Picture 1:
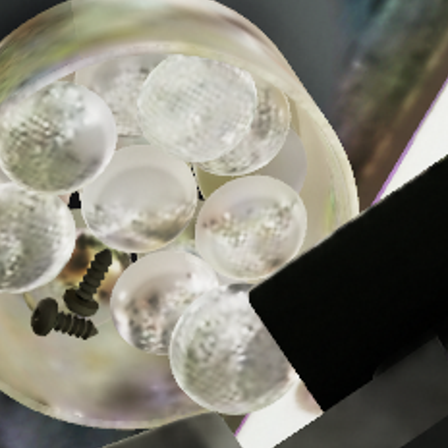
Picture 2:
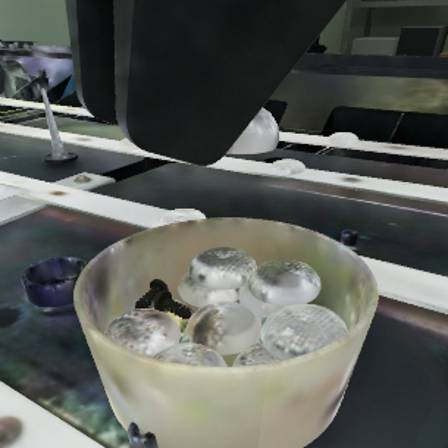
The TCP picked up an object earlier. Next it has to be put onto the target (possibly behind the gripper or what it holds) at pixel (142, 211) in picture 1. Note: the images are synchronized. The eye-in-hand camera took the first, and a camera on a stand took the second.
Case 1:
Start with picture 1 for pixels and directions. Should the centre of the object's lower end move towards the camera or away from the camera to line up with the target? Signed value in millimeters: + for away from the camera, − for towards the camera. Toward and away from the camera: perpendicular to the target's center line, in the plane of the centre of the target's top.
-2

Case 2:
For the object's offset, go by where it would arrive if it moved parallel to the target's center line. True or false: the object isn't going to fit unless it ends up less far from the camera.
True

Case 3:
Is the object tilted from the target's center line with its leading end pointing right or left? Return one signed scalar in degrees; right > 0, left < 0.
1

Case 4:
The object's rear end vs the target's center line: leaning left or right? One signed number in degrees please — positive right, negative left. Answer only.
-1

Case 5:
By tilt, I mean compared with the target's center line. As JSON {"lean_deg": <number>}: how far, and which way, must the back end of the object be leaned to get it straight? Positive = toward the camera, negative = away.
{"lean_deg": -6}

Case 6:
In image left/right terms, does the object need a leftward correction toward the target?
Yes

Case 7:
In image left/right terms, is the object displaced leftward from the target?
No

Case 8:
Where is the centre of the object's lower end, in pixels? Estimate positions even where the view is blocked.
(238, 344)

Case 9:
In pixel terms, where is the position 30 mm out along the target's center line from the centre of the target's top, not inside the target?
(173, 342)

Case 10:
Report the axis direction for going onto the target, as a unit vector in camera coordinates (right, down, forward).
[-0.19, -0.29, 0.94]

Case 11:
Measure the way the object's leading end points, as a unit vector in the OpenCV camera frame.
[-0.14, -0.20, 0.97]

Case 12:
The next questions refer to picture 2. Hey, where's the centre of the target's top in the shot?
(224, 313)

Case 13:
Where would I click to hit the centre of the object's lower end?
(219, 140)

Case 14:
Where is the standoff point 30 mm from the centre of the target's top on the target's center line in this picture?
(223, 141)

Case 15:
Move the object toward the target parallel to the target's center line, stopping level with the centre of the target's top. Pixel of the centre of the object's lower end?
(221, 335)

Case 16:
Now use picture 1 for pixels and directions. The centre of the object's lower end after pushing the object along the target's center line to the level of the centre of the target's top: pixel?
(195, 207)

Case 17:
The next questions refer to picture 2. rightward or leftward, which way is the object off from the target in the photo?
leftward

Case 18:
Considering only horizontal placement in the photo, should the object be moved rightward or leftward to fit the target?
It should be moved rightward.
